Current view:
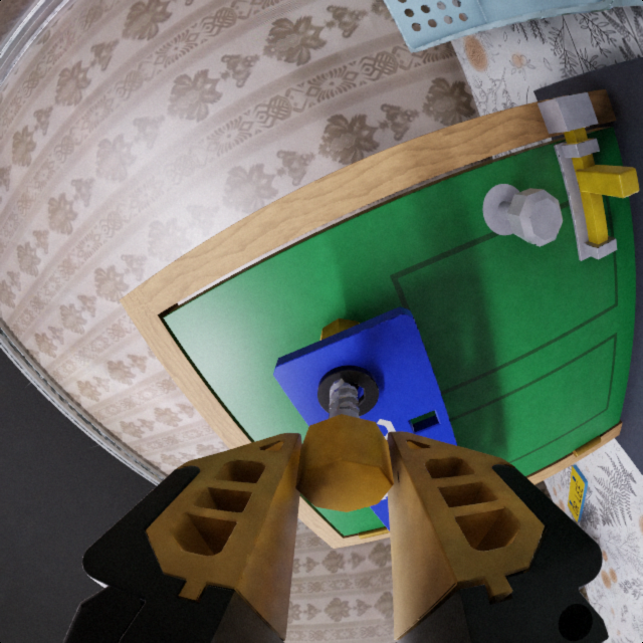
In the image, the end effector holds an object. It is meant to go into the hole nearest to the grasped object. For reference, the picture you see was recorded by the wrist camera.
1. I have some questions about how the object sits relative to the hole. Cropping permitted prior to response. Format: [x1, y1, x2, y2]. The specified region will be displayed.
[270, 330, 420, 480]
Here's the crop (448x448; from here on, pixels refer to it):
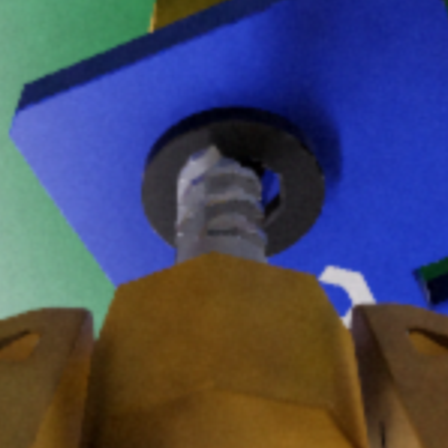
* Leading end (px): (219, 174)
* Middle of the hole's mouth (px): (233, 197)
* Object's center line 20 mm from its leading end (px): (221, 285)
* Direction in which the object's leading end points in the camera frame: [0.05, -0.42, 0.91]
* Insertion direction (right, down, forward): [0.04, -0.42, 0.91]
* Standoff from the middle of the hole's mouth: 3 mm
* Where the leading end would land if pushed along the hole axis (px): (219, 162)
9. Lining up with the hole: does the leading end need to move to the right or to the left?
Right
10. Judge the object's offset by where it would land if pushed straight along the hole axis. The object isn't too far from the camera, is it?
No, it isn't.
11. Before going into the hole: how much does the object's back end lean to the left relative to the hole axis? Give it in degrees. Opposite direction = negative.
+1
